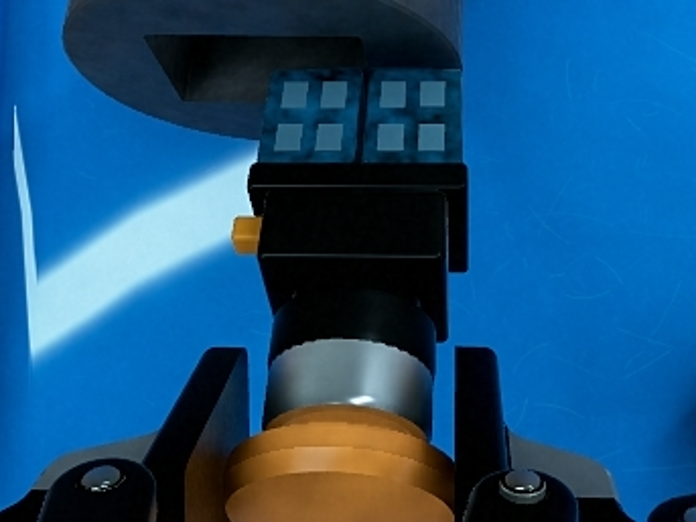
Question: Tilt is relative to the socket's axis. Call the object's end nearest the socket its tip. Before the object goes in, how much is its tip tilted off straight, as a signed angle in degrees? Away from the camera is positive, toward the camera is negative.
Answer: +17°
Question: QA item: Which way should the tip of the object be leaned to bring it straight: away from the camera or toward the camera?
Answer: The tip should be leaned 17° toward the camera.
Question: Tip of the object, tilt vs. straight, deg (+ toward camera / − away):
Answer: -17°
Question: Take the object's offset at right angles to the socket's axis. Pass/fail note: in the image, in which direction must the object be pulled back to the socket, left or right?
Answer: Left
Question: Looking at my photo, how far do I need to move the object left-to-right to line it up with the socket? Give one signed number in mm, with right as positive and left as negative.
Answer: -20.8 mm
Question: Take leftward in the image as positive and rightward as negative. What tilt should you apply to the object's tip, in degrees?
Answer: 2°
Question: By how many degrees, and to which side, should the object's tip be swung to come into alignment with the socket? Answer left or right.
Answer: 2 degrees, left
